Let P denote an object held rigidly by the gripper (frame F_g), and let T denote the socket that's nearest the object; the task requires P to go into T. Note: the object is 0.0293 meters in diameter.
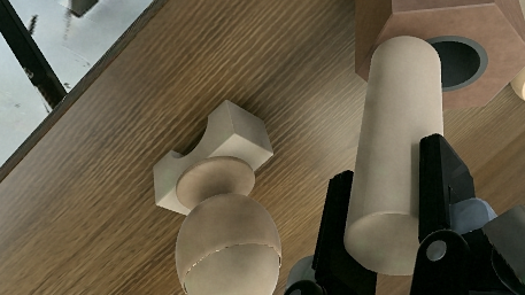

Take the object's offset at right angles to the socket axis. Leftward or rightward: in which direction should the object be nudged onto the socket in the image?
Rightward
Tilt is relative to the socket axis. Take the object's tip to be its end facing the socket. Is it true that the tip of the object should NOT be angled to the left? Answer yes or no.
no
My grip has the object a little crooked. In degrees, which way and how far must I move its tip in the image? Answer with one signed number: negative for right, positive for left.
3°
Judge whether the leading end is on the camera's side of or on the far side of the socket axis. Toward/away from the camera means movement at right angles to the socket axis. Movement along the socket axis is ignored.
Camera's side
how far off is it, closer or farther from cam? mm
closer, 8.5 mm
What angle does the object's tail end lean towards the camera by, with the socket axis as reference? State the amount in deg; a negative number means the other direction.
15
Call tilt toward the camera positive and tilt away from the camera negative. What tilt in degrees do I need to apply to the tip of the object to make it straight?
+15°
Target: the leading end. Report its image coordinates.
[405, 64]
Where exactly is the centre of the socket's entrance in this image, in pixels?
[444, 65]
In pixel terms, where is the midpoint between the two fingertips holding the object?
[398, 171]
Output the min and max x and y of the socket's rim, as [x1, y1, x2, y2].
[408, 41, 480, 87]
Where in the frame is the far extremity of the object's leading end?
[408, 91]
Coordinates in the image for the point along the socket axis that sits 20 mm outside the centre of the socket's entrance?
[449, 102]
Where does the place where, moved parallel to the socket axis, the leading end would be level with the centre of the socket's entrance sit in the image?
[405, 57]
